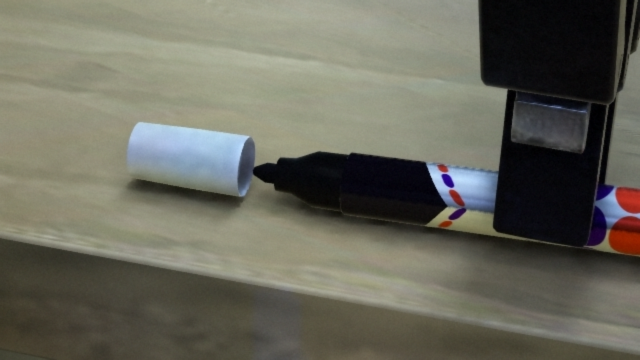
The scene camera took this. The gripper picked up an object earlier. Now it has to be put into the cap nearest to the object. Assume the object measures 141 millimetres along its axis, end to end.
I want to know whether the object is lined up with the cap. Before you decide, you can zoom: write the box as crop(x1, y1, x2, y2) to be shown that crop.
crop(200, 90, 370, 260)
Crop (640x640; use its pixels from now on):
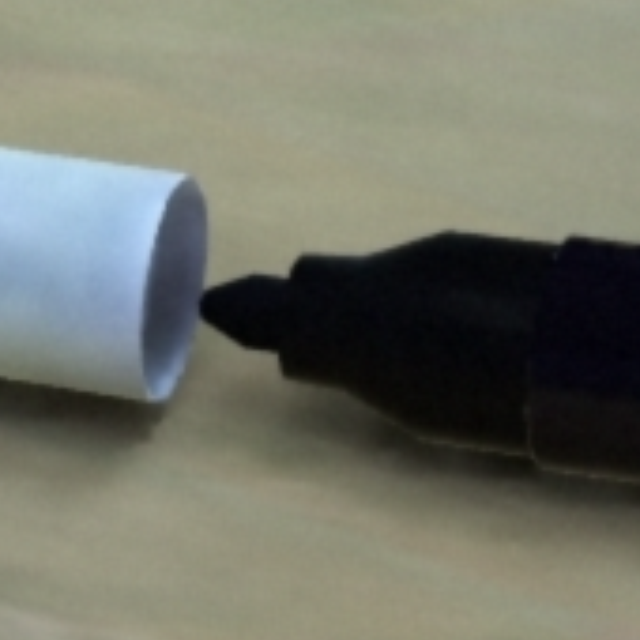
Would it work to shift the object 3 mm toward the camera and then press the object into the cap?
Yes. It's already straight, so go ahead.
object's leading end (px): (198, 303)
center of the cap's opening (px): (174, 288)
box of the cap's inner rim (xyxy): [140, 178, 207, 399]
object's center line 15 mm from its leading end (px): (428, 334)
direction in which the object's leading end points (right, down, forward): [-0.96, -0.13, 0.23]
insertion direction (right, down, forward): [-0.97, -0.15, 0.22]
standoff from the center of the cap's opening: 1 mm
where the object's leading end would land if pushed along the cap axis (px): (184, 301)
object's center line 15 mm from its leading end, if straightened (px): (429, 339)
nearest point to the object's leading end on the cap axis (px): (188, 290)
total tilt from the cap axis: 2°
